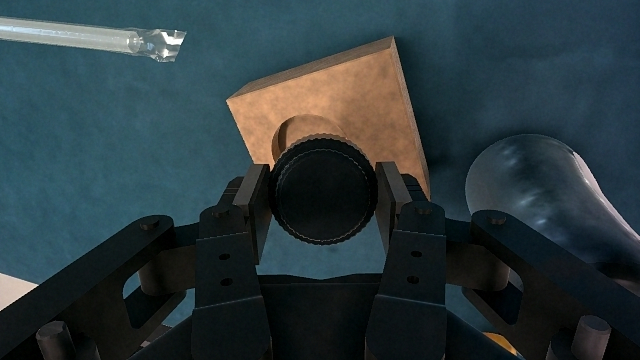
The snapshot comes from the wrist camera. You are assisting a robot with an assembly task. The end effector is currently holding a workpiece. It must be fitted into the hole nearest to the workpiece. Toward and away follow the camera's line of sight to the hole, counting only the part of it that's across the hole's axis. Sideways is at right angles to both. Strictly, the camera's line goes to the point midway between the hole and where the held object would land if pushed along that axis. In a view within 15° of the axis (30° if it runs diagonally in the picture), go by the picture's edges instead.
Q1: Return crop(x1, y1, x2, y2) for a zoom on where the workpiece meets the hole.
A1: crop(220, 20, 470, 270)
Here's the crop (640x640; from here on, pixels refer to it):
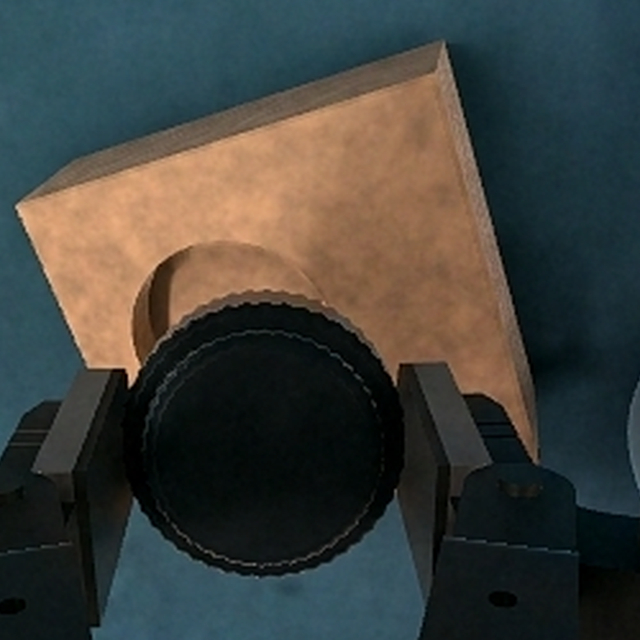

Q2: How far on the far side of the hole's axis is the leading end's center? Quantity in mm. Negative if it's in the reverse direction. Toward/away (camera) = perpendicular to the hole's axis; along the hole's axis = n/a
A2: -15.3

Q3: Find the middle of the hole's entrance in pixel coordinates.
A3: (231, 340)

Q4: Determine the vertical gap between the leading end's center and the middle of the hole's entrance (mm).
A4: 49.2

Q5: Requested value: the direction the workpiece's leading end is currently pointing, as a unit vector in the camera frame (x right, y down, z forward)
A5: [0.01, -0.24, 0.97]

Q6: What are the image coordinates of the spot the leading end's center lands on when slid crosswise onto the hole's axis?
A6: (167, 462)

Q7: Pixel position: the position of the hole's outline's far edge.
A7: (196, 420)

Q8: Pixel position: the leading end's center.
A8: (264, 419)

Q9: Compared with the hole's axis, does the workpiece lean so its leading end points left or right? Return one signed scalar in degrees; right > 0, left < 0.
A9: -4

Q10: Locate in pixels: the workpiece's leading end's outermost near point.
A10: (317, 298)

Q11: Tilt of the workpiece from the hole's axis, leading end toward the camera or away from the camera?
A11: Away

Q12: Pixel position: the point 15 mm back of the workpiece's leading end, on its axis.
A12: (264, 445)

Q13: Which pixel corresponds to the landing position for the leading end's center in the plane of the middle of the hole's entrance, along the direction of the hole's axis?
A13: (310, 301)

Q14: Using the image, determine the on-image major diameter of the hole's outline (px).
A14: 208

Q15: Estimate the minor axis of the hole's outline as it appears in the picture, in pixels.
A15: 184

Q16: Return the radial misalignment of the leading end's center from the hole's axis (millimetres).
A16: 19.0

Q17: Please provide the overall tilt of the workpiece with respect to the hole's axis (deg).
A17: 18
